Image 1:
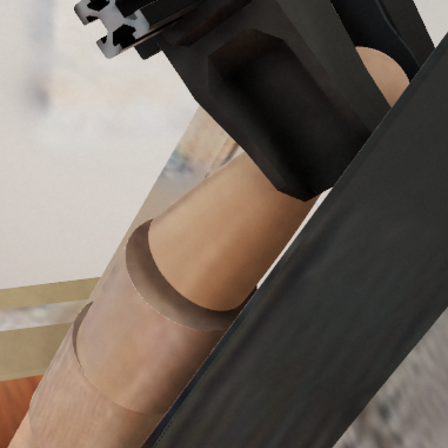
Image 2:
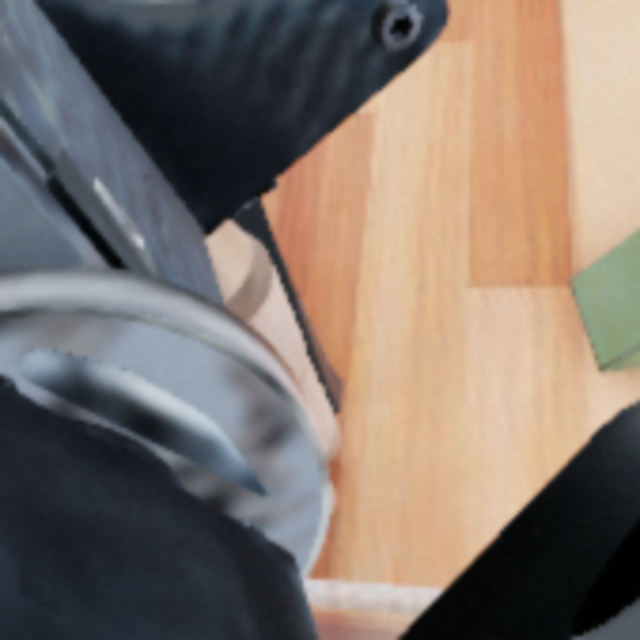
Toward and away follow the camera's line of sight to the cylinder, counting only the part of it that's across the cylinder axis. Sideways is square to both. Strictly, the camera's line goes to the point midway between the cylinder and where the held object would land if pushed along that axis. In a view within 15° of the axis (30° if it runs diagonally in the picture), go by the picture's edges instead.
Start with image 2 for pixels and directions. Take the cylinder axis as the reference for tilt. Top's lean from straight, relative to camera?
10° away from the camera.
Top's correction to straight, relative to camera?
10° toward the camera.
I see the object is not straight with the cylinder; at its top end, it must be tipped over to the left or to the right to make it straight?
It must be tipped to the right.
